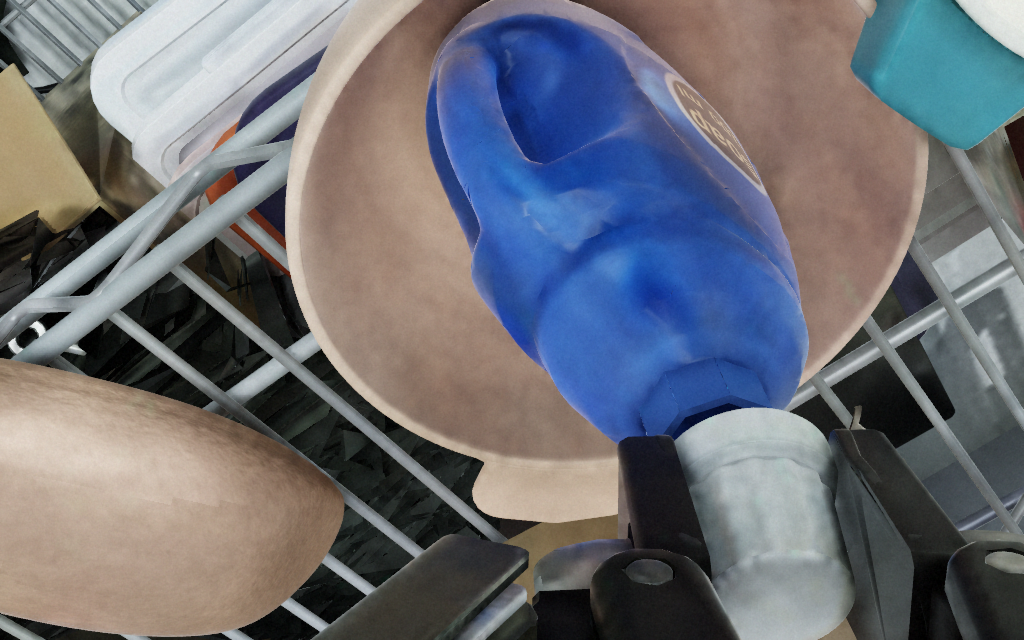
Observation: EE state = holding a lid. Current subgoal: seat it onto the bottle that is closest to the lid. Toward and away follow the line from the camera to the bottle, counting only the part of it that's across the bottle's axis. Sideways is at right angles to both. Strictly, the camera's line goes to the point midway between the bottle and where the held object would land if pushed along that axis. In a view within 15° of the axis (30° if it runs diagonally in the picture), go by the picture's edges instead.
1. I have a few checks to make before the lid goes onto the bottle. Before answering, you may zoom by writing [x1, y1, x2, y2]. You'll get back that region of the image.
[490, 200, 930, 640]
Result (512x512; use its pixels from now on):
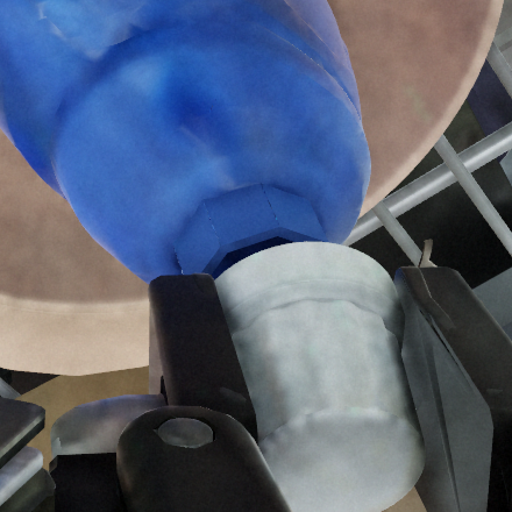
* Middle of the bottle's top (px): [265, 286]
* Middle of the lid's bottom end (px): [293, 315]
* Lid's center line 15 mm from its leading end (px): [319, 413]
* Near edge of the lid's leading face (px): [265, 245]
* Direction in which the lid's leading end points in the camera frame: [-0.04, -0.63, 0.78]
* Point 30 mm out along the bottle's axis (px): [340, 474]
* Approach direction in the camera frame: [-0.14, -0.60, 0.79]
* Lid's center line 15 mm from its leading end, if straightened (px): [332, 409]
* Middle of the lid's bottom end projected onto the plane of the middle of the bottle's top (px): [272, 263]
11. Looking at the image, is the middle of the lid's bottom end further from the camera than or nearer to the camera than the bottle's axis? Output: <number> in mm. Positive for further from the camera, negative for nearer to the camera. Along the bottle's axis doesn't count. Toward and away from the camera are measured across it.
-3
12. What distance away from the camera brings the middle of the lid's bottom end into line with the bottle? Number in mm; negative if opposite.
3
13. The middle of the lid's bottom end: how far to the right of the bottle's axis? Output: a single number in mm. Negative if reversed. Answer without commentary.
2
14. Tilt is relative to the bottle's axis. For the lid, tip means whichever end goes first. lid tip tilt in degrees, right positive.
6
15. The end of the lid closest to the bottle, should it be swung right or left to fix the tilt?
It should be swung left.
